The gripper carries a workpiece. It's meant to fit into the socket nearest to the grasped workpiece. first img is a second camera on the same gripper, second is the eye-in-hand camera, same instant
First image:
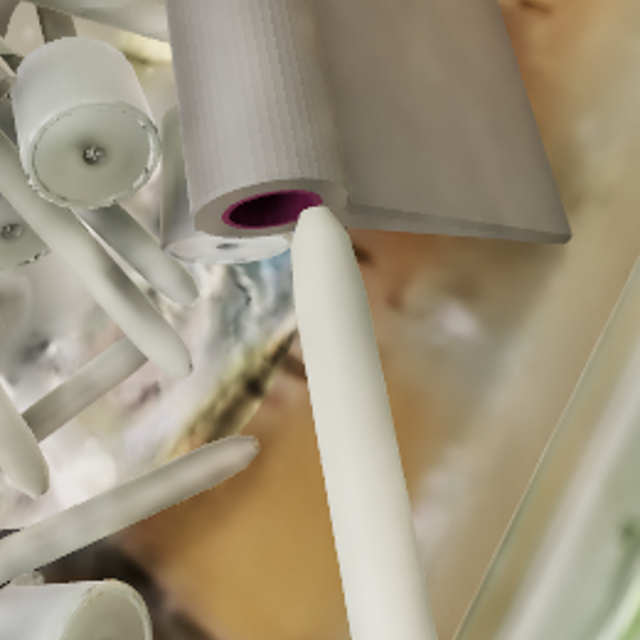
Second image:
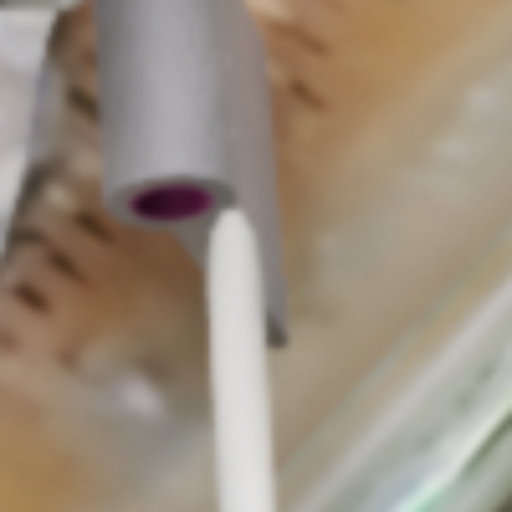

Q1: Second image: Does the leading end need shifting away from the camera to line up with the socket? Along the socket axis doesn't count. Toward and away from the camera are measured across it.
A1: yes
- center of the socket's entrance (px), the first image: (272, 210)
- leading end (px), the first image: (313, 206)
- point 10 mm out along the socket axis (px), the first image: (290, 315)
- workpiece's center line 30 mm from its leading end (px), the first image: (386, 595)
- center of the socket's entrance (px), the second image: (171, 203)
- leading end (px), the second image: (231, 210)
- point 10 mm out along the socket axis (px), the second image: (177, 289)
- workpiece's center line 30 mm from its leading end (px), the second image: (245, 480)
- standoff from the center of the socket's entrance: 2.7 mm
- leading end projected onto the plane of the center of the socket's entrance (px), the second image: (229, 187)
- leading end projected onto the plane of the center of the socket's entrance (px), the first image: (308, 178)
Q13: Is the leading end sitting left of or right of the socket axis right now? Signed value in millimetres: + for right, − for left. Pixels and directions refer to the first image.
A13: +3.6
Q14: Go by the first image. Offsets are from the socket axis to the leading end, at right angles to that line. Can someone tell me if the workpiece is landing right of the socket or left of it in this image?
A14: It's landing right of it.
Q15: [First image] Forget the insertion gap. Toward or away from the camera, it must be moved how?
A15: Away from the camera
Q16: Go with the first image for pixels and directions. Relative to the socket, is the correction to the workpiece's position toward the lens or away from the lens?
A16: Away from the lens
